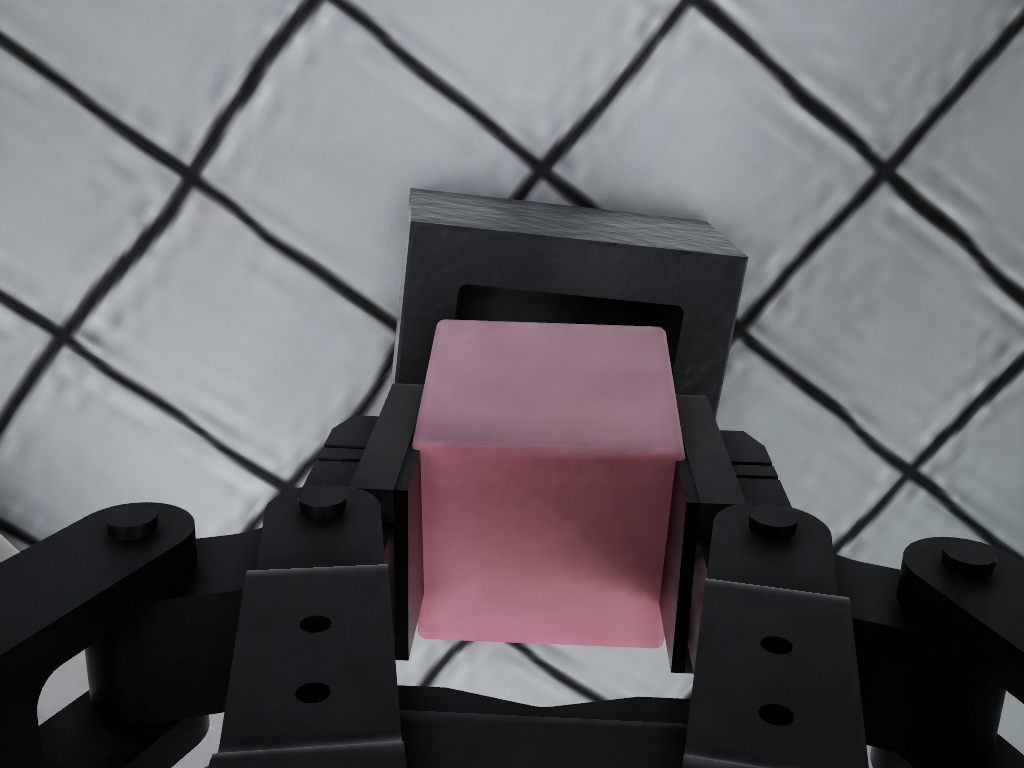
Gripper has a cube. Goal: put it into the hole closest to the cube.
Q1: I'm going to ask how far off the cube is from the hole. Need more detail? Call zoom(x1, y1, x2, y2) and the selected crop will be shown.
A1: zoom(330, 200, 780, 650)
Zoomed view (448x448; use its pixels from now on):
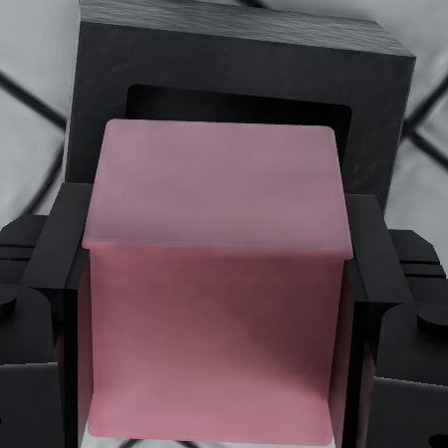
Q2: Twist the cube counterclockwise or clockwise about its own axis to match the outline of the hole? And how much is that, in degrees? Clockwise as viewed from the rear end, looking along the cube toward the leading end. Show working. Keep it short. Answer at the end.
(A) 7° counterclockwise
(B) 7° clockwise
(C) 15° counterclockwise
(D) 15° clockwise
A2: Across its leading end, its midline runs from (108, 209) to (325, 217)
Matched to the hole, that would run from (108, 198) to (323, 227)
So it's rolled about 7° counterclockwise
=> B
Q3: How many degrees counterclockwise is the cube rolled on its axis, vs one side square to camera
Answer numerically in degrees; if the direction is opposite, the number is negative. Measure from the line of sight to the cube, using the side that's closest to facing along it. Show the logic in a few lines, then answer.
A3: Across its leading end, its midline runs from (108, 209) to (325, 217)
Square to the camera, that would run from (108, 210) to (325, 216)
So it's rolled about 1° clockwise
=> -1
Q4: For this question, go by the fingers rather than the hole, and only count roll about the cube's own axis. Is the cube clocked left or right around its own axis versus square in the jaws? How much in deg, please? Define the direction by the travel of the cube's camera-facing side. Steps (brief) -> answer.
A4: Across its leading end, its midline runs from (108, 209) to (325, 217)
Square in the fingers, that would run from (108, 209) to (325, 217)
So it's rolled about 0°
=> 0°
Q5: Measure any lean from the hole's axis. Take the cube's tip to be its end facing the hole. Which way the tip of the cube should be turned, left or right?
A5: It should be turned to the left.
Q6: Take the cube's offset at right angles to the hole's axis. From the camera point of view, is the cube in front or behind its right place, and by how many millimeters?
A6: In front, 3.0 mm
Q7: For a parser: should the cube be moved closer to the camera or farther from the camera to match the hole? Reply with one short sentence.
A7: It should be moved farther from the camera.
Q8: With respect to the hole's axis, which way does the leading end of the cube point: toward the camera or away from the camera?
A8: Toward
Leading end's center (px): (216, 213)
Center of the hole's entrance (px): (226, 198)
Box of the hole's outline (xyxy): [104, 83, 353, 304]
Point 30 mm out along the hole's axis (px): (253, 277)
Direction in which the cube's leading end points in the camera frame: [0.04, -0.51, 0.86]
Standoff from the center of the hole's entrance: 11.6 mm
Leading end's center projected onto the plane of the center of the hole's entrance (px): (208, 186)
